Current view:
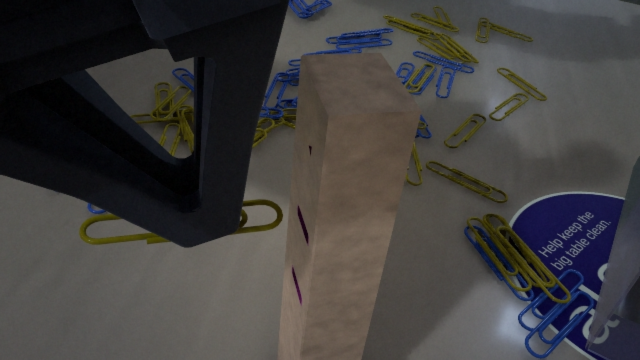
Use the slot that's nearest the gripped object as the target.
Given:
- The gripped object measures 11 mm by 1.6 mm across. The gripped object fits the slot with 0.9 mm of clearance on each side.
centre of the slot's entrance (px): (302, 224)
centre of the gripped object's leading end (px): (282, 212)
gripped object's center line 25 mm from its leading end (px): (186, 222)
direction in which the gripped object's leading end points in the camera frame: [0.96, -0.09, 0.26]
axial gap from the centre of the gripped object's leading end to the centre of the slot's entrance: 5 mm
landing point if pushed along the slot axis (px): (300, 210)
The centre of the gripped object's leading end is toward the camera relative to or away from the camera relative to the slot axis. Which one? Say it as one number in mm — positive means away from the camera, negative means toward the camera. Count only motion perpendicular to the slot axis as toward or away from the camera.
+2
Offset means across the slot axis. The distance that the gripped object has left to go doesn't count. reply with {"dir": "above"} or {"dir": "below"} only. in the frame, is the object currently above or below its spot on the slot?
{"dir": "above"}
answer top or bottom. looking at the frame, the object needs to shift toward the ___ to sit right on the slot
bottom
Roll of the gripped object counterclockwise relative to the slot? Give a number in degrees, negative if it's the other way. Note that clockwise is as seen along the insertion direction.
-3.9
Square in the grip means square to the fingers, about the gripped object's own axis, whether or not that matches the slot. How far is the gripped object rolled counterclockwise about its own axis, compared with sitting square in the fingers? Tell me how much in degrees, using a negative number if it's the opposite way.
-1.0
